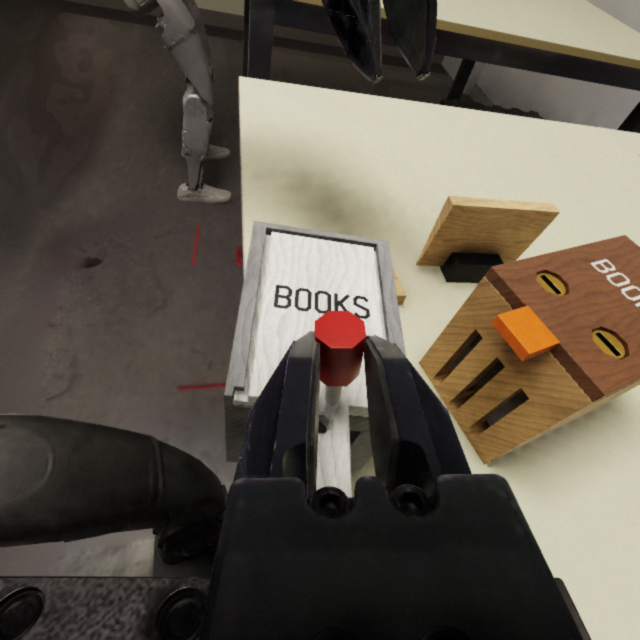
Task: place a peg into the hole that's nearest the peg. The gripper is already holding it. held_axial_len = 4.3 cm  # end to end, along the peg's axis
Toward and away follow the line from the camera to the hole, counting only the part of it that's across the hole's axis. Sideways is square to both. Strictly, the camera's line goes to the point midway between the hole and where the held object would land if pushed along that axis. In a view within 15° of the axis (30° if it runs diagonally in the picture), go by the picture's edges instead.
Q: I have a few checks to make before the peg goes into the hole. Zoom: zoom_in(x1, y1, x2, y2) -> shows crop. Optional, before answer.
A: zoom_in(270, 340, 370, 440)
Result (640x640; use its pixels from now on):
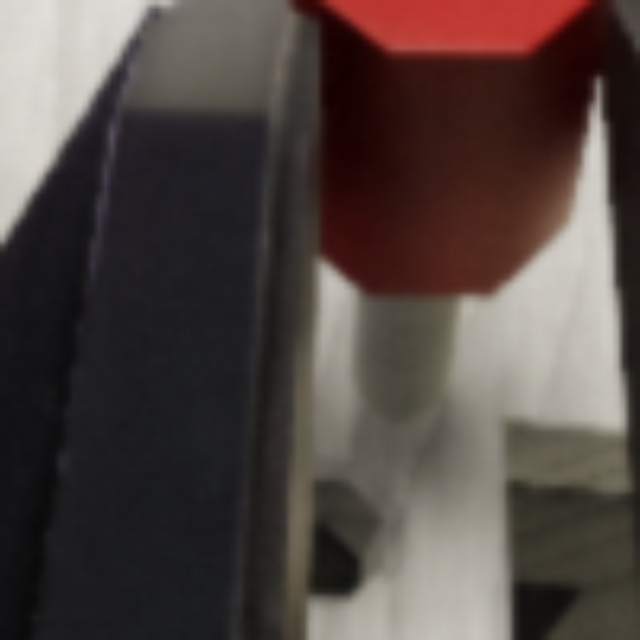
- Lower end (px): (396, 405)
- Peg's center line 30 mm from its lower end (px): (431, 96)
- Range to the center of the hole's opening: 14.8 cm
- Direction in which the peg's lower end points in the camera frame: [-0.03, 0.68, 0.73]
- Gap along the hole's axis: 3 mm
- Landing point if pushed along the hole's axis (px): (385, 428)
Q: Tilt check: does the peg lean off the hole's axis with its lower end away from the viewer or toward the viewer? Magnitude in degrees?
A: Toward, 1°
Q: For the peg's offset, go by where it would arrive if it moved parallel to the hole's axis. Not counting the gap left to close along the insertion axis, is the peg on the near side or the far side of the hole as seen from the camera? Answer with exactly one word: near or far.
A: far
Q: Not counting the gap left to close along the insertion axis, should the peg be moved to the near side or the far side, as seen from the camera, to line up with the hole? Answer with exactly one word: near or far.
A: near
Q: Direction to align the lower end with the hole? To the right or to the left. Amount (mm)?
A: 0 mm
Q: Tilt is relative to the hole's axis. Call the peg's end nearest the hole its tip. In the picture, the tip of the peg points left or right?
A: right
